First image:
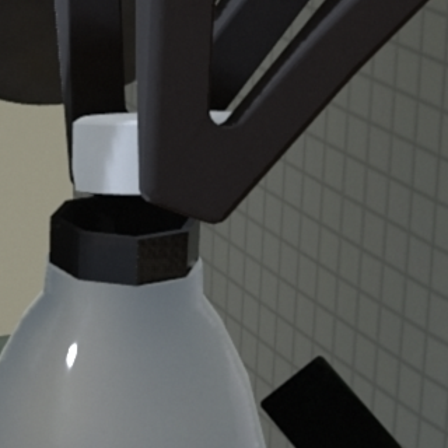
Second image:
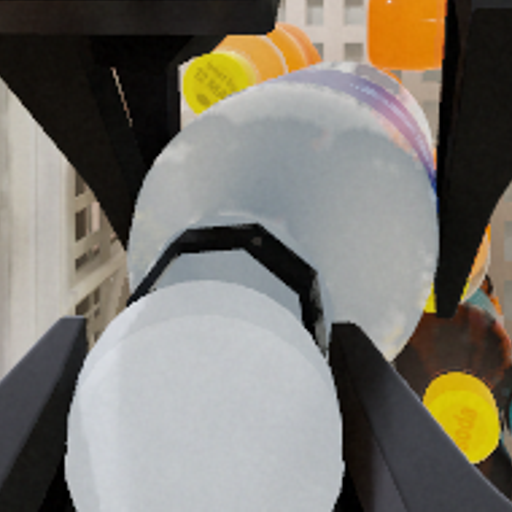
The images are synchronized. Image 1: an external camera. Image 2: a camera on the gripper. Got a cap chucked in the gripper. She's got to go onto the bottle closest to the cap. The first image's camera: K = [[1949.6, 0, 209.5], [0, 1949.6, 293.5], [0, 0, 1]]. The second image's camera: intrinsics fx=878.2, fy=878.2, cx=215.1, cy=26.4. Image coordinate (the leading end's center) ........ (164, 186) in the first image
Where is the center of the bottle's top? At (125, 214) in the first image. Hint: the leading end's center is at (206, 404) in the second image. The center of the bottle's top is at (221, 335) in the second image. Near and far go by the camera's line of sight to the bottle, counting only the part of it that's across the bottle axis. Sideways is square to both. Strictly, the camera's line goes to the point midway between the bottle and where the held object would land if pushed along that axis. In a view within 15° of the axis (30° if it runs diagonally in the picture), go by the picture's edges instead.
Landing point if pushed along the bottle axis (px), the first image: (163, 211)
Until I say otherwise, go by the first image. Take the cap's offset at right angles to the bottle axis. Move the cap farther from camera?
No
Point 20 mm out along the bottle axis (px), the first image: (127, 96)
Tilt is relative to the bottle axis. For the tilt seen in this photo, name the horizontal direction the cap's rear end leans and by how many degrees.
Left, 3°
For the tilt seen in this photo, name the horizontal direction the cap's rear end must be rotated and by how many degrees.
Right, 3°
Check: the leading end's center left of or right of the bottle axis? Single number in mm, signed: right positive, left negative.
6.4
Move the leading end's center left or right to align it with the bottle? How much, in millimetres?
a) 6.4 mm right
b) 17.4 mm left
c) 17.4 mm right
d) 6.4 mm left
d
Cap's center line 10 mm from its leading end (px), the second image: (204, 449)
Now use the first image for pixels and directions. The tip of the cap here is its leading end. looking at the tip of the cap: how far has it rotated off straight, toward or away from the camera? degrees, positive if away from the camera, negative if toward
-12°
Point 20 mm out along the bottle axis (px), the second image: (178, 404)
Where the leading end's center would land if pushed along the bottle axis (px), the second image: (214, 389)
